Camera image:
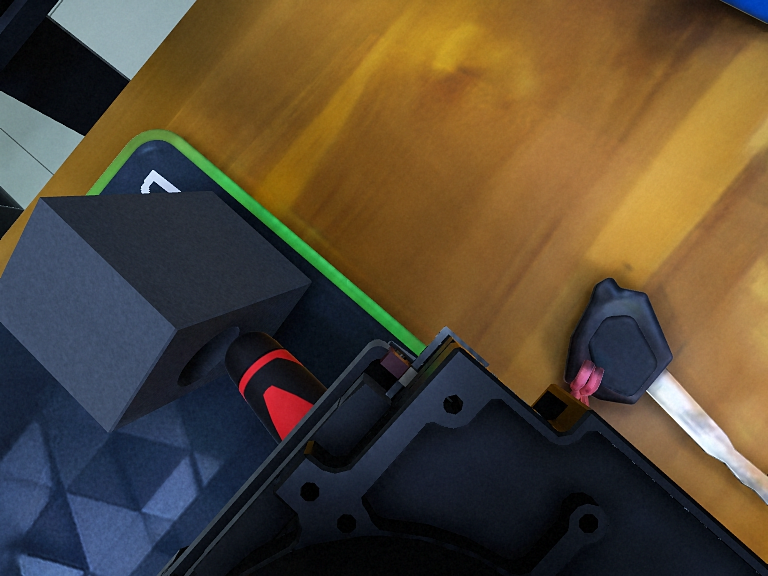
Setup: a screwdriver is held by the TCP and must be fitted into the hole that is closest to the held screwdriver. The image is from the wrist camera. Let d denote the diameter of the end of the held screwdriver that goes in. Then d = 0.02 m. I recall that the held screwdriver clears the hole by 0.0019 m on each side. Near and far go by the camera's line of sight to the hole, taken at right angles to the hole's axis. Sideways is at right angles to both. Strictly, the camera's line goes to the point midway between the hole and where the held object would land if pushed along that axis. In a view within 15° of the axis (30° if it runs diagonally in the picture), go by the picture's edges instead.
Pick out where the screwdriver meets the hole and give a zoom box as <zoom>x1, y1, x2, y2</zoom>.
<zoom>150, 240, 350, 440</zoom>
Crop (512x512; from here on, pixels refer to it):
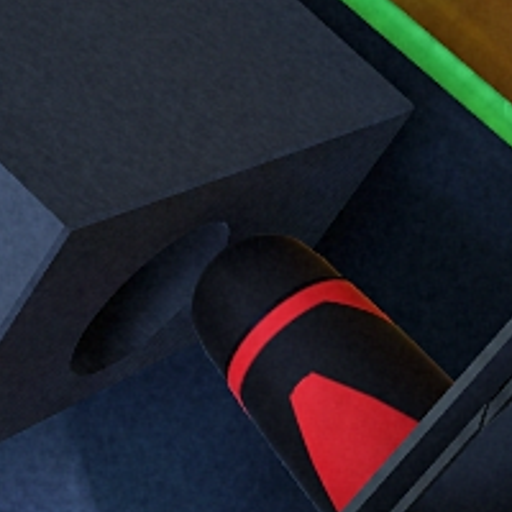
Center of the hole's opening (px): [152, 298]
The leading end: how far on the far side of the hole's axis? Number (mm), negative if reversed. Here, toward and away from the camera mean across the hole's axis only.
1.5
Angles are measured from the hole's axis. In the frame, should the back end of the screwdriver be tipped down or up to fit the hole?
up
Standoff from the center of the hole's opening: 3.1 mm
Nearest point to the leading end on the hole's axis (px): [171, 316]
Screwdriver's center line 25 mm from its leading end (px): [358, 412]
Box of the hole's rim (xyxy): [70, 221, 229, 375]
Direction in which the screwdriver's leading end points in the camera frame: [-0.67, -0.63, 0.39]
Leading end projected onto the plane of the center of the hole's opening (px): [210, 246]
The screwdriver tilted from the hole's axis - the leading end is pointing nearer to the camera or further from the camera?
Further
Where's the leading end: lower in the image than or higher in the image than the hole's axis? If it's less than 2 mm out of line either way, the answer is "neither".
Higher
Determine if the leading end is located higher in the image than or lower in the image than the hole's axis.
Higher
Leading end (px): [229, 264]
